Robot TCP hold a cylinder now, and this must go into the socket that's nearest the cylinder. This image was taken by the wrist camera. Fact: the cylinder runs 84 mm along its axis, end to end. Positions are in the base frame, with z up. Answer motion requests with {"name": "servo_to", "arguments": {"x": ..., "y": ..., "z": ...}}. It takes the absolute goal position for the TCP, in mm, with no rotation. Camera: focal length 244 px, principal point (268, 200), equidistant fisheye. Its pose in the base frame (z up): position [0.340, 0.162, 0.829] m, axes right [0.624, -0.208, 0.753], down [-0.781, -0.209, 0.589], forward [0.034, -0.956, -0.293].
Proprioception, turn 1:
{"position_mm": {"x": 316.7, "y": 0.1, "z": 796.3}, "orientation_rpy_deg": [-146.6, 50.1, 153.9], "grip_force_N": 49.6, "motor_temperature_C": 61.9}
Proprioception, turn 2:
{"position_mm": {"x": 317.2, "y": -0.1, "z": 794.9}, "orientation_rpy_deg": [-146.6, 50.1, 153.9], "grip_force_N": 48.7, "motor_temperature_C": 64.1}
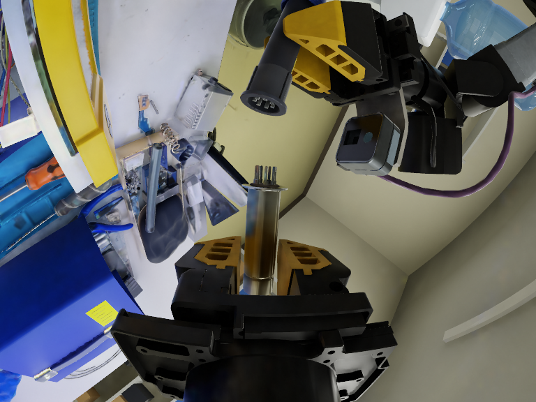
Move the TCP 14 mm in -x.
{"name": "servo_to", "arguments": {"x": 303.2, "y": -0.1, "z": 794.9}}
